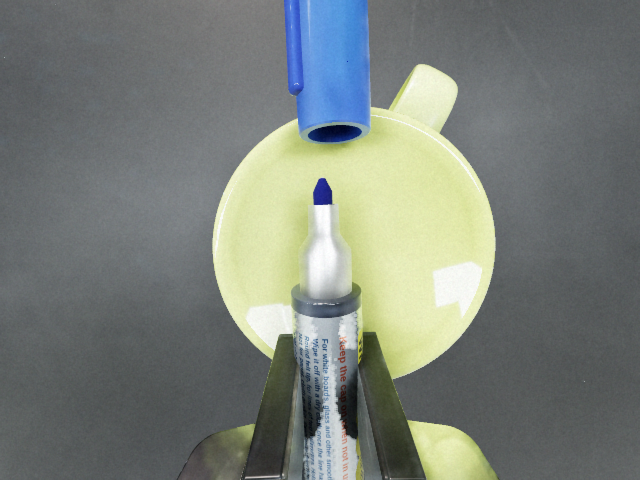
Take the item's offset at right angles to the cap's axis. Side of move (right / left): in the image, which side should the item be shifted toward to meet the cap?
Right
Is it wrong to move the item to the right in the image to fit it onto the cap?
No
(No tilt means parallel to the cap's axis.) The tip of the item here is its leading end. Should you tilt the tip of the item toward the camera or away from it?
away
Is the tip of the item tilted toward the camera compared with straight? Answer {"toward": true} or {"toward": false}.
{"toward": true}
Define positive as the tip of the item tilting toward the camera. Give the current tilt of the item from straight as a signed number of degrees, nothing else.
5
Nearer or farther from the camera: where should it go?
farther
